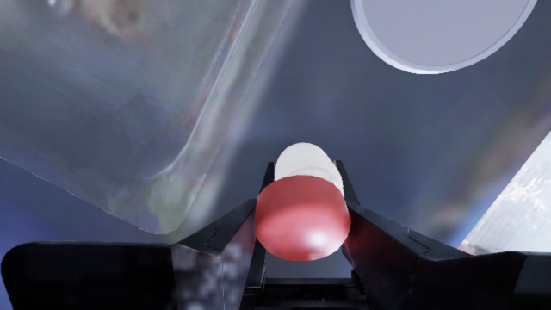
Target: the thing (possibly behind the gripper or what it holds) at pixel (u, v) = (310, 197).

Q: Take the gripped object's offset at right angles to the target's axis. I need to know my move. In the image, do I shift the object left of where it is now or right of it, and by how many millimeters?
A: Right of it, 6 mm

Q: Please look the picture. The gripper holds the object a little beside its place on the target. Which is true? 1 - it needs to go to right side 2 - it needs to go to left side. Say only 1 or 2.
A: 1

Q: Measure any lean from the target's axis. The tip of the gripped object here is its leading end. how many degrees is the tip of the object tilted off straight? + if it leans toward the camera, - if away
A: +25°

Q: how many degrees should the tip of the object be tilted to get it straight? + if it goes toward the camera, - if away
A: -25°
